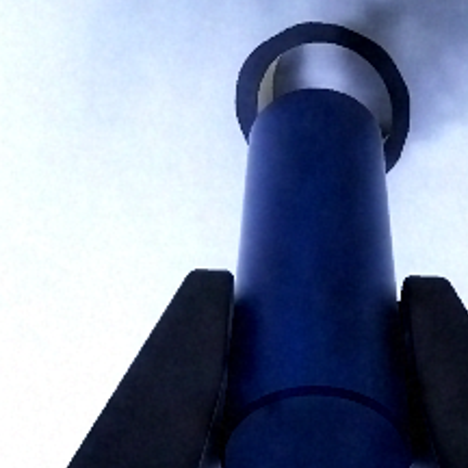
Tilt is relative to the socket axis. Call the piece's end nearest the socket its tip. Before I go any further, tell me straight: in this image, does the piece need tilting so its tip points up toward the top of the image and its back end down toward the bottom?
No

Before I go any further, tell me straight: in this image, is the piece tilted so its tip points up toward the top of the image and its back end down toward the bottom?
Yes

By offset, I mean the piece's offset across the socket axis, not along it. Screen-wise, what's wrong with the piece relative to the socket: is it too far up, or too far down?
It's too far down on the screen.

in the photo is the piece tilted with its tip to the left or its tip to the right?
left
